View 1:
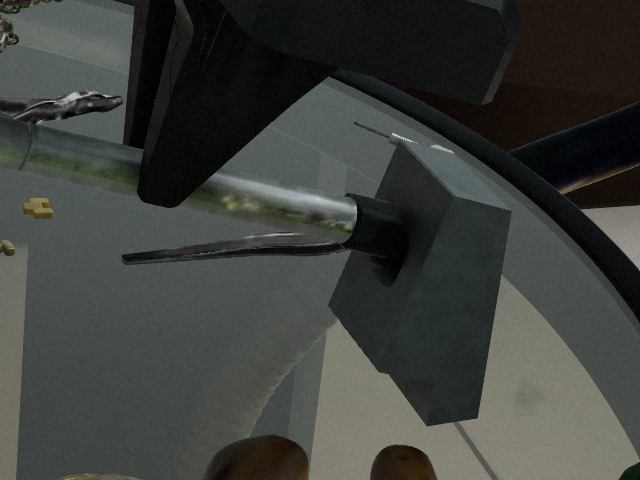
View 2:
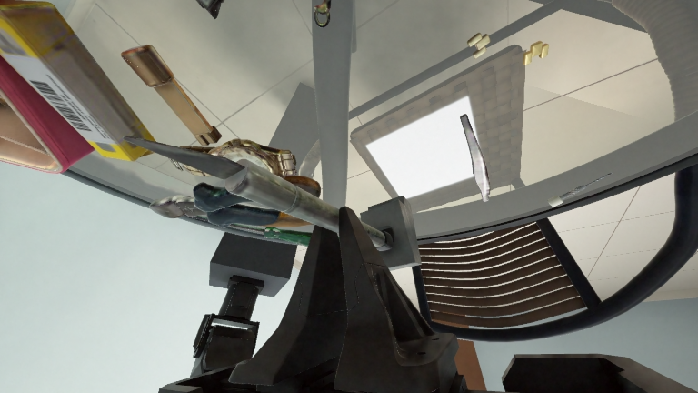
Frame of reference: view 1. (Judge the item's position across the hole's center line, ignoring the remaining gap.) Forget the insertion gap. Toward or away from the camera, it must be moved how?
Away from the camera

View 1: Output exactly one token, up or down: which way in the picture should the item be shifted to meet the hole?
down

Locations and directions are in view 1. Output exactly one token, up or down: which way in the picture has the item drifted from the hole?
up

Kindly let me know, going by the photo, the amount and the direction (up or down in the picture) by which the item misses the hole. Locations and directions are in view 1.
Up, 6 mm
